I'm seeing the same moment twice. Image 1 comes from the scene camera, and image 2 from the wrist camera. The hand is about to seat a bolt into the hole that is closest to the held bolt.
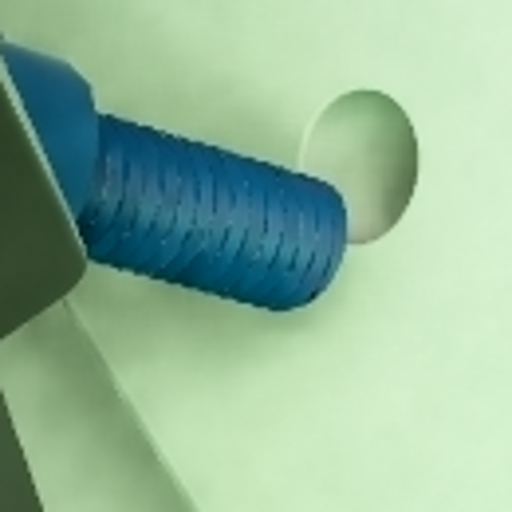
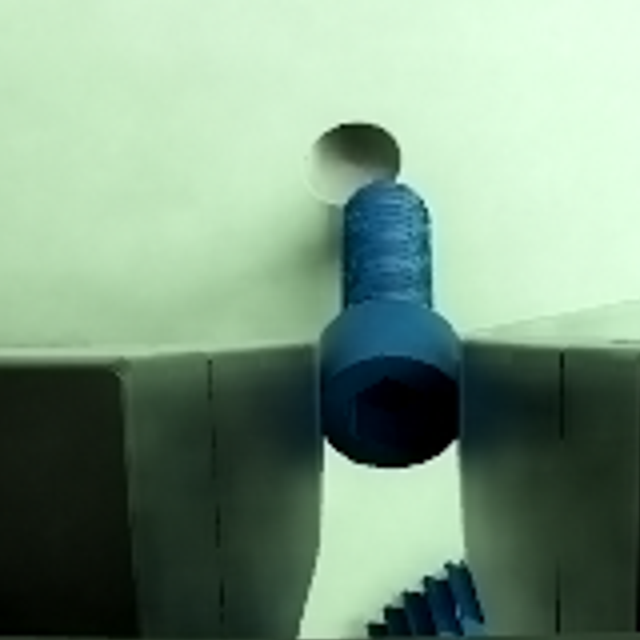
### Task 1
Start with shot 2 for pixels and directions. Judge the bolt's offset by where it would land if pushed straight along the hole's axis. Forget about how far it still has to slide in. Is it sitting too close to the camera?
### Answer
No

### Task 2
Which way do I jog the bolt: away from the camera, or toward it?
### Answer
toward

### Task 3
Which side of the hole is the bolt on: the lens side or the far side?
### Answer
the far side

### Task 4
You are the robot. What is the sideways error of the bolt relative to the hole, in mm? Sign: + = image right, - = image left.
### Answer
+1.5 mm

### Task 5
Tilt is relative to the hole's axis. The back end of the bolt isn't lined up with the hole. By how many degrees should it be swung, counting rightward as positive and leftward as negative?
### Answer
+10°
